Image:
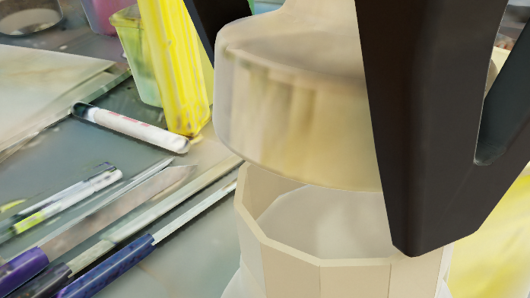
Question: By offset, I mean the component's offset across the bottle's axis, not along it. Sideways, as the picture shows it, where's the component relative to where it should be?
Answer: Too far left
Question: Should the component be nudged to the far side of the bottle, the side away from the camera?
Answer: No
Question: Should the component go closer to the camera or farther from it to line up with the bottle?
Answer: Closer
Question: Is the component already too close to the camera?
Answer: No
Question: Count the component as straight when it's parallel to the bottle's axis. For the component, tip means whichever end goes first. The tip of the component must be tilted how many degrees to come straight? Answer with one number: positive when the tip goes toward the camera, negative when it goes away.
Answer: -10°
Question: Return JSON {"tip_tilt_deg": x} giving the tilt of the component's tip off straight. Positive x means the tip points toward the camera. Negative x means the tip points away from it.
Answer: {"tip_tilt_deg": 10}
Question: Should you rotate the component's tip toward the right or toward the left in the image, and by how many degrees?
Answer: Toward the right, 5°
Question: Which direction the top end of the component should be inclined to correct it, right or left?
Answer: It should be inclined to the left.
